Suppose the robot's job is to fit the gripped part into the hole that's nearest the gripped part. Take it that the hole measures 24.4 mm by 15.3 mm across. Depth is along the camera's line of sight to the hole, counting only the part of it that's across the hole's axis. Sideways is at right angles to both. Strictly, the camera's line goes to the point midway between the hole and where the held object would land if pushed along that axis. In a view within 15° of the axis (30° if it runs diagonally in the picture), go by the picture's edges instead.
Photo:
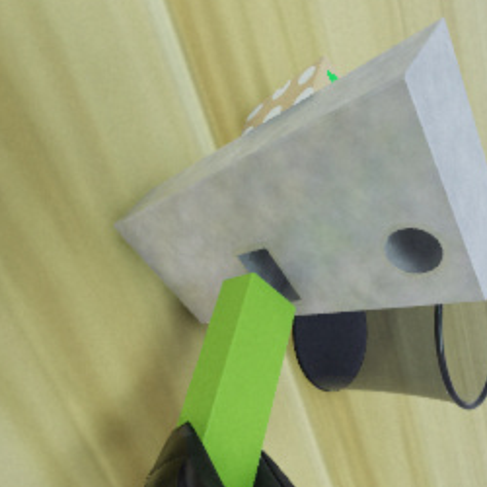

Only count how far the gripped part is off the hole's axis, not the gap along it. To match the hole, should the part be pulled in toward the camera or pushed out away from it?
Pushed out

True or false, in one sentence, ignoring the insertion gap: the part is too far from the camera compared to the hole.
False, it is not too far from the camera.

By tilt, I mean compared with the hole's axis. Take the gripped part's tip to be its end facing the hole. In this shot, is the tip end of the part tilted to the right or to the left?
It's tilted to the left.

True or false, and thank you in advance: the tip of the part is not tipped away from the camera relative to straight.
True

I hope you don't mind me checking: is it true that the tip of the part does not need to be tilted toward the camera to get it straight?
Yes

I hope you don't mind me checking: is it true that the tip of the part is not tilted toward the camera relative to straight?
No
